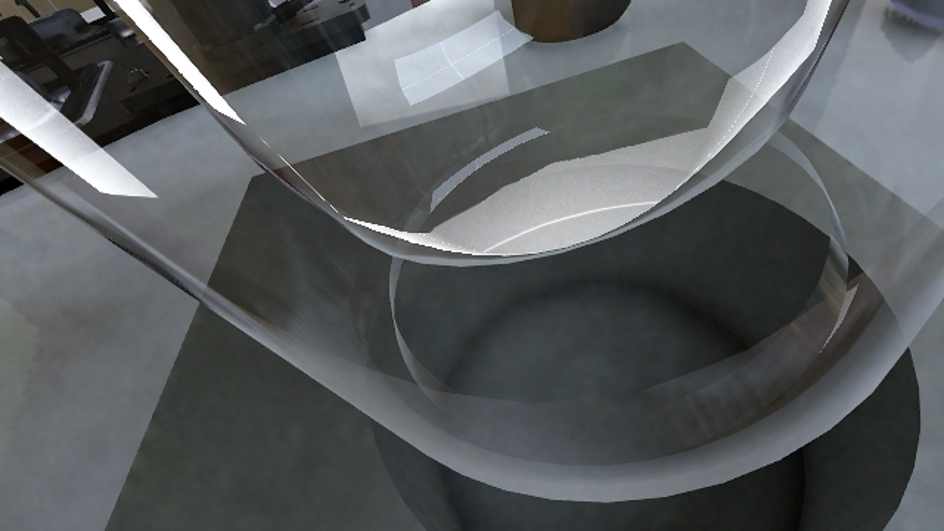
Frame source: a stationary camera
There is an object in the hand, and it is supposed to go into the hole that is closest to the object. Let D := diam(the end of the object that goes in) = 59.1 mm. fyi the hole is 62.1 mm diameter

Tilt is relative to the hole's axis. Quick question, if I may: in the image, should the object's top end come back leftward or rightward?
It should come back 7° rightward.
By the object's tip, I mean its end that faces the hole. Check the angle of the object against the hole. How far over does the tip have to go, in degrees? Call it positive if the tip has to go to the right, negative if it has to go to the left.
-7°
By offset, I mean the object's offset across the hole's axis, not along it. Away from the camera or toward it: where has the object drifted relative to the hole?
Away from it
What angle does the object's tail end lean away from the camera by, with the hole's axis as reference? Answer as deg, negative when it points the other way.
-1
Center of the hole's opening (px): (590, 312)
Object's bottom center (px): (576, 242)
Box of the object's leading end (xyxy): [386, 110, 865, 477]
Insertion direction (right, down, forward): [0.25, 0.65, 0.72]
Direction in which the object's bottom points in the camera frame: [0.37, 0.62, 0.69]
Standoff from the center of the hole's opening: 8.0 mm
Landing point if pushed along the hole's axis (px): (580, 282)
